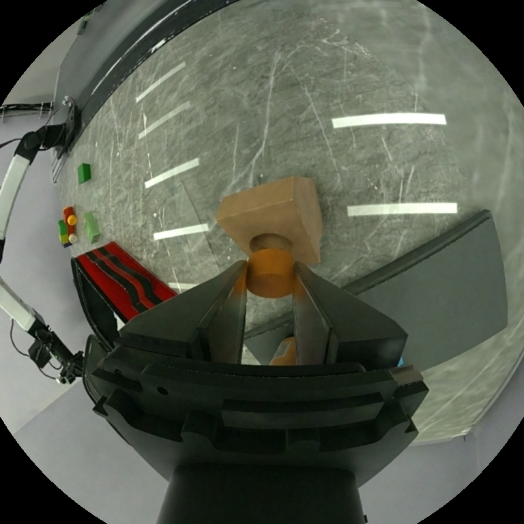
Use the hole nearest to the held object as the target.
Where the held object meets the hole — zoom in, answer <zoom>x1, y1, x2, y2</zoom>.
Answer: <zoom>220, 200, 340, 320</zoom>
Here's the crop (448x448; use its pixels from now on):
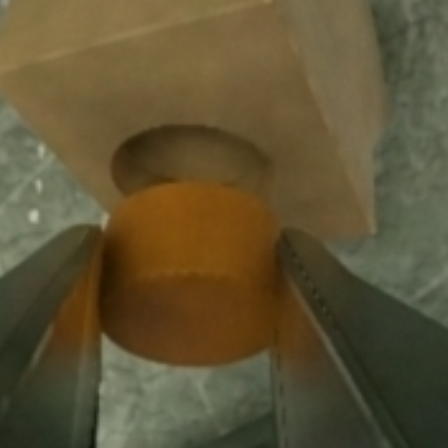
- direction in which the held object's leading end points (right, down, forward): [0.05, -0.80, 0.60]
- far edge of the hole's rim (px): (188, 223)
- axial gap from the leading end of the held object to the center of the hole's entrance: 16.2 mm

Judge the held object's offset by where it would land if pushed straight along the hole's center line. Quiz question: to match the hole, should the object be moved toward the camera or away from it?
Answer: Away from it

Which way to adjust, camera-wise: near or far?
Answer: Far.
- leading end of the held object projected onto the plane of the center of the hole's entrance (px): (203, 158)
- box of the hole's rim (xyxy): [110, 124, 278, 224]

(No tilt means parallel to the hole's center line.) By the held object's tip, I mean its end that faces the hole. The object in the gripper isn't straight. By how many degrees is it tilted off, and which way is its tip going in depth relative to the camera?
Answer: 6°, tip away from the camera

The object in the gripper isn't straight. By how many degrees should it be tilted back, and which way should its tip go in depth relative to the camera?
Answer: 6°, tip toward the camera
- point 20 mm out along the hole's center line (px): (181, 280)
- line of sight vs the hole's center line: 55°

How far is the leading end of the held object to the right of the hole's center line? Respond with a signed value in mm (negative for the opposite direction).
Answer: +1.3

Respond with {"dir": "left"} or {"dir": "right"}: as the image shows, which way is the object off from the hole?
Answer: {"dir": "right"}
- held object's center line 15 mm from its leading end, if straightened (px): (183, 328)
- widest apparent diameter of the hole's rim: 169 px
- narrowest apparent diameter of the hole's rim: 98 px
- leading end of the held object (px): (194, 241)
